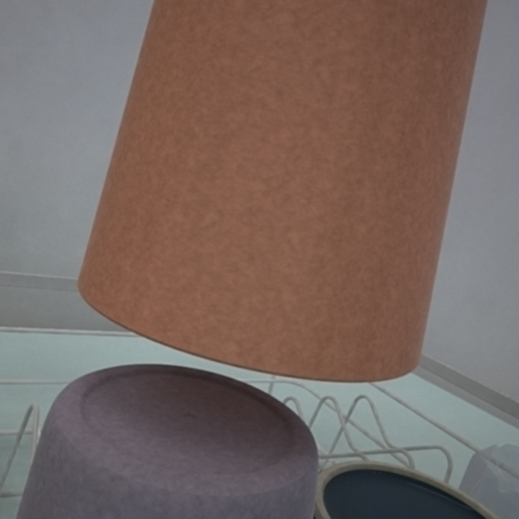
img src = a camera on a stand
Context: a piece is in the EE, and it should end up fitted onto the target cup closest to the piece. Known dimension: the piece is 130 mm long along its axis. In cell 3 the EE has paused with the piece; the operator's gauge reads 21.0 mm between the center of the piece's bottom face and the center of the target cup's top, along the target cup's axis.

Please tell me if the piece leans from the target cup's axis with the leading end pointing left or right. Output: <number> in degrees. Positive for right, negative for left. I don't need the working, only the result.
0

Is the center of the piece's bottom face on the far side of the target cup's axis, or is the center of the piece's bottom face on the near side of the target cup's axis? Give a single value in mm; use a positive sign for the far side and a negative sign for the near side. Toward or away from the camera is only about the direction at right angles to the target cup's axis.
21

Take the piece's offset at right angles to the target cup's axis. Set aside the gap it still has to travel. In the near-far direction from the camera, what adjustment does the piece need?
Move it nearer the camera.

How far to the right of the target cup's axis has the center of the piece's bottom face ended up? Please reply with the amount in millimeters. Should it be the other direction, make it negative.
9

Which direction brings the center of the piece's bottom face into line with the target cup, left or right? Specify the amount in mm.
Left, 9 mm

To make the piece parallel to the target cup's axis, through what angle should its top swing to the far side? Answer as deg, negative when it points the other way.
1

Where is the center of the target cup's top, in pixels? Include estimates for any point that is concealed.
[190, 412]

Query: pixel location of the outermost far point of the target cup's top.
[204, 367]

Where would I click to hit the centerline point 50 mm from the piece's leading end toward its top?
[293, 117]

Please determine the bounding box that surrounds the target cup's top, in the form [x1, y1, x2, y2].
[53, 360, 317, 491]

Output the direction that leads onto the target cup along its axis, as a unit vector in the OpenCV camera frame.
[-0.21, 0.97, 0.14]

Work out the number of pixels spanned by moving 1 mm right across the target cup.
4.4

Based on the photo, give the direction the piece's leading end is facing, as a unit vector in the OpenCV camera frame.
[-0.22, 0.96, 0.15]

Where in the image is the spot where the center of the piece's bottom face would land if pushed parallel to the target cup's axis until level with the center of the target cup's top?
[232, 385]

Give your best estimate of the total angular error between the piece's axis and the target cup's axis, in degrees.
1°
